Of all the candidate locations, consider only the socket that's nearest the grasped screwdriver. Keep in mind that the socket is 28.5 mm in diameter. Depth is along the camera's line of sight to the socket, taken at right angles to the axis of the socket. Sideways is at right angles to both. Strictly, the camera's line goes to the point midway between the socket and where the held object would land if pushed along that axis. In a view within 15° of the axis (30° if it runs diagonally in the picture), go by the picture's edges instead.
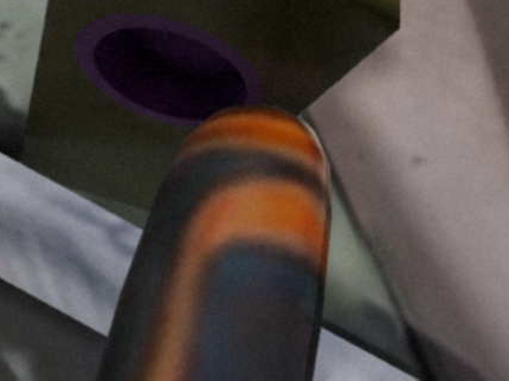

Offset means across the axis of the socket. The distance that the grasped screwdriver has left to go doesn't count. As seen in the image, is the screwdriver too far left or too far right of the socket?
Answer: Too far right
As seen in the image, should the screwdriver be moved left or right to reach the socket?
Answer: Left
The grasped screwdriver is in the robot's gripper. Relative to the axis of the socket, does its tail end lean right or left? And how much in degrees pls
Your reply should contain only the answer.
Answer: 0°
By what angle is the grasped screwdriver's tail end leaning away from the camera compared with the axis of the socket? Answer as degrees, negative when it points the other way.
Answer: -5
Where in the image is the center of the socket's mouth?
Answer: (172, 79)
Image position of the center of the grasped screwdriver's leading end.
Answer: (265, 122)
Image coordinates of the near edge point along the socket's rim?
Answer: (179, 34)
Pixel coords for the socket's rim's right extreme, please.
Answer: (245, 101)
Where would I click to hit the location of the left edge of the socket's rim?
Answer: (92, 56)
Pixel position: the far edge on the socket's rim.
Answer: (165, 115)
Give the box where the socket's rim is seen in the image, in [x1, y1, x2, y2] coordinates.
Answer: [92, 27, 247, 120]
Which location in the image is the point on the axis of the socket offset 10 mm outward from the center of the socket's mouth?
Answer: (151, 125)
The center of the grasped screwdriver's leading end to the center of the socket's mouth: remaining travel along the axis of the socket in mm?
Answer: 4 mm
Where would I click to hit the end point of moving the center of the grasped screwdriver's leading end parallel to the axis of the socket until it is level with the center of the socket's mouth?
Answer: (270, 103)
